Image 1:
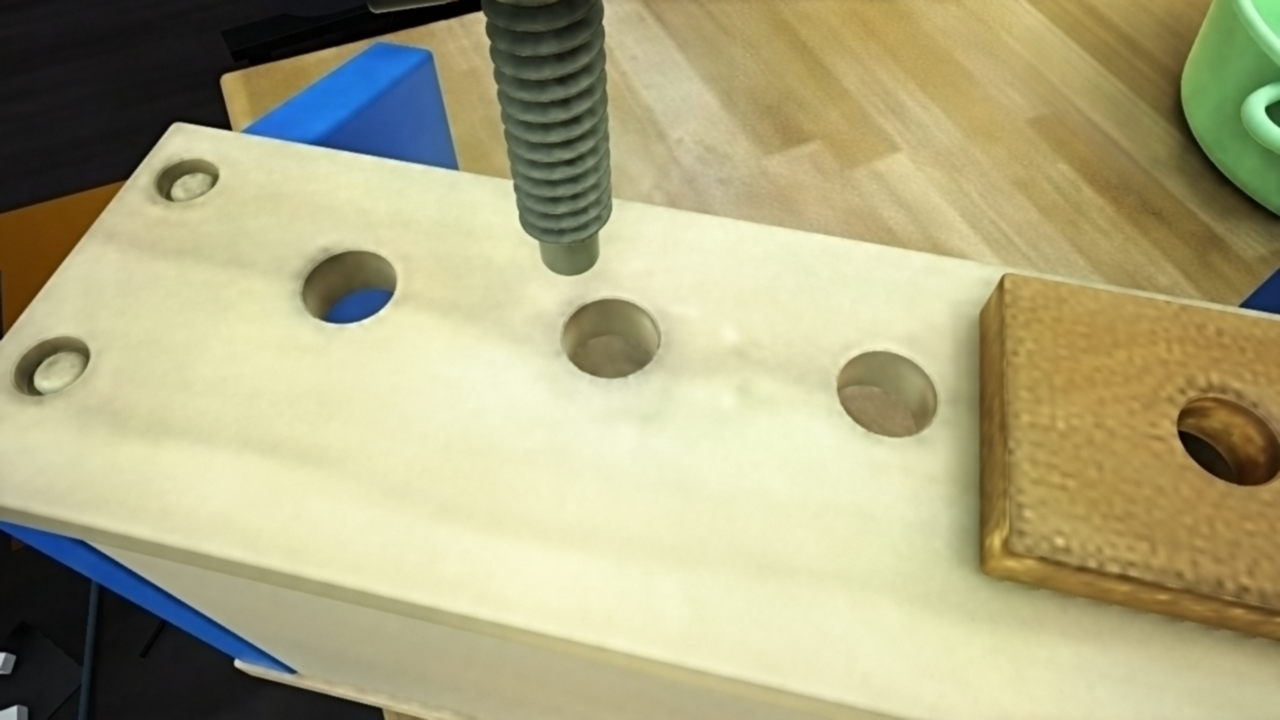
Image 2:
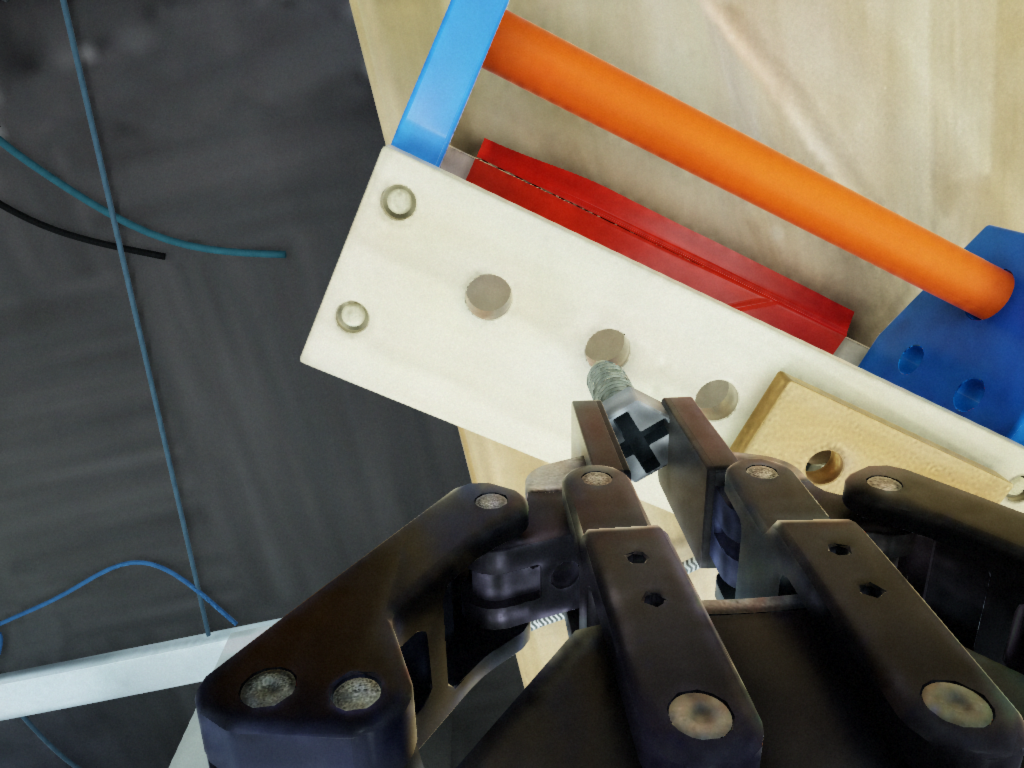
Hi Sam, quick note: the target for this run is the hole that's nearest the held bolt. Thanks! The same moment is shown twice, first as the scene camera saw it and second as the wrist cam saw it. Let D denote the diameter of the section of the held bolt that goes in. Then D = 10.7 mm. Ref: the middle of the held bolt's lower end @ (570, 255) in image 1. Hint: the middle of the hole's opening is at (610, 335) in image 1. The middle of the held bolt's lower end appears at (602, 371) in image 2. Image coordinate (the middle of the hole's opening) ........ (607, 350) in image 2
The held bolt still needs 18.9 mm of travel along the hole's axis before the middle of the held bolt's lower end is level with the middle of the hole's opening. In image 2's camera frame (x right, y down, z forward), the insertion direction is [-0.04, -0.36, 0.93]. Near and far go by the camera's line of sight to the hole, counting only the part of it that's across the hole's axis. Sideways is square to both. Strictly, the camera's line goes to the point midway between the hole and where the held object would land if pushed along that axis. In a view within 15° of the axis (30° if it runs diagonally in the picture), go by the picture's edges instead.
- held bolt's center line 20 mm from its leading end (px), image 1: (556, 126)
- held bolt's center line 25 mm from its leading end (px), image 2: (617, 401)
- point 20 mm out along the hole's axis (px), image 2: (619, 373)
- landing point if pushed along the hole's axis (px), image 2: (592, 350)
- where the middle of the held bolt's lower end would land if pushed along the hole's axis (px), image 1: (578, 340)

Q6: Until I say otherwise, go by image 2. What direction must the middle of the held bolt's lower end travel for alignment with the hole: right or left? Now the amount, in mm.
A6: 4.1 mm right

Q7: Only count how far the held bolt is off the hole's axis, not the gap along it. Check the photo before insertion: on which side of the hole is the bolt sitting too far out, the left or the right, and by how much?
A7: The left, 4.1 mm

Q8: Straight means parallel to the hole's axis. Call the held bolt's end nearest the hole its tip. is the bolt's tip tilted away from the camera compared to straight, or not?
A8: yes

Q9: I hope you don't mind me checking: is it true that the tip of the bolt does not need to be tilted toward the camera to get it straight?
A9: No

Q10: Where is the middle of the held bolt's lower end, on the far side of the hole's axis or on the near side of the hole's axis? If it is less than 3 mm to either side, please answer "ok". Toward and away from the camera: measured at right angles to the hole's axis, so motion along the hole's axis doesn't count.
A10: ok

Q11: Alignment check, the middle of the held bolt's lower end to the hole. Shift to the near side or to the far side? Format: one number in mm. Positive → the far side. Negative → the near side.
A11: 2.3
